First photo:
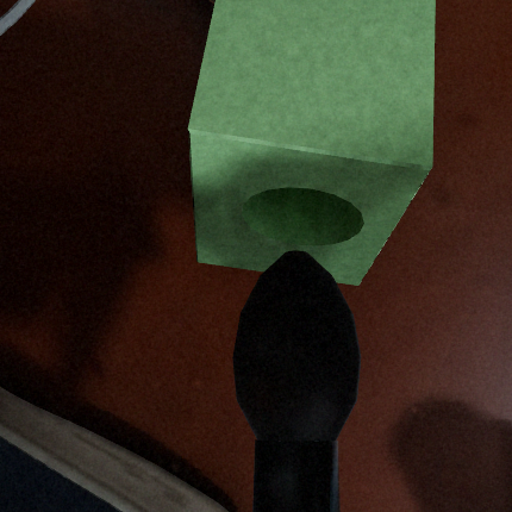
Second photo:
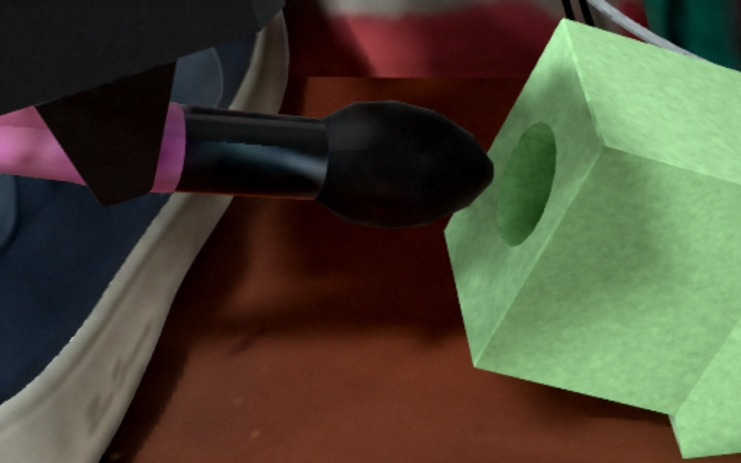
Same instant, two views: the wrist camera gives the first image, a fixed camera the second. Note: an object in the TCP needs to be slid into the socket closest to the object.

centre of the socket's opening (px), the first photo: [302, 219]
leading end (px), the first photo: [296, 253]
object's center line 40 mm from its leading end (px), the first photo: [296, 442]
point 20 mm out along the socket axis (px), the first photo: [292, 301]
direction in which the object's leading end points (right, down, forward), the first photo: [0.01, -0.96, 0.28]
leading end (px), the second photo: [489, 172]
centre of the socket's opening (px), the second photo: [526, 184]
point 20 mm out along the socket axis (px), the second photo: [442, 161]
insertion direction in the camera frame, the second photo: [0.91, 0.24, 0.33]
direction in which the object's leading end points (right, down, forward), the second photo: [0.94, 0.06, 0.35]
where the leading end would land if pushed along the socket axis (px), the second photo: [525, 182]
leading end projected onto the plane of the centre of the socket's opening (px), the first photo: [300, 218]
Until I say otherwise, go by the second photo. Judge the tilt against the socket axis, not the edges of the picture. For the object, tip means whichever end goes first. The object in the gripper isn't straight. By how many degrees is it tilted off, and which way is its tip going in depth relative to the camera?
2°, tip away from the camera
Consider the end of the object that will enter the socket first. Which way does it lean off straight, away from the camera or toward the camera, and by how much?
Away from the camera, 2°
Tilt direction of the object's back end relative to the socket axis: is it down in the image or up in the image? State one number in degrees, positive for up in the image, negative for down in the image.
-10
